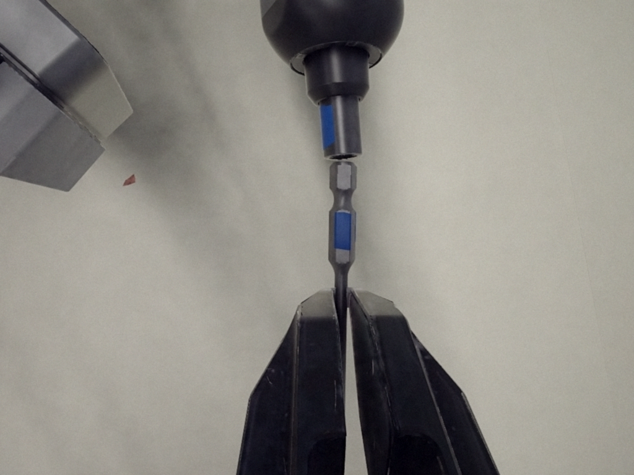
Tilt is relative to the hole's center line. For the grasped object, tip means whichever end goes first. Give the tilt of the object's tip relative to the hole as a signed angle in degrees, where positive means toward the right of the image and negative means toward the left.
+5°
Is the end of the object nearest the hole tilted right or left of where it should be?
right
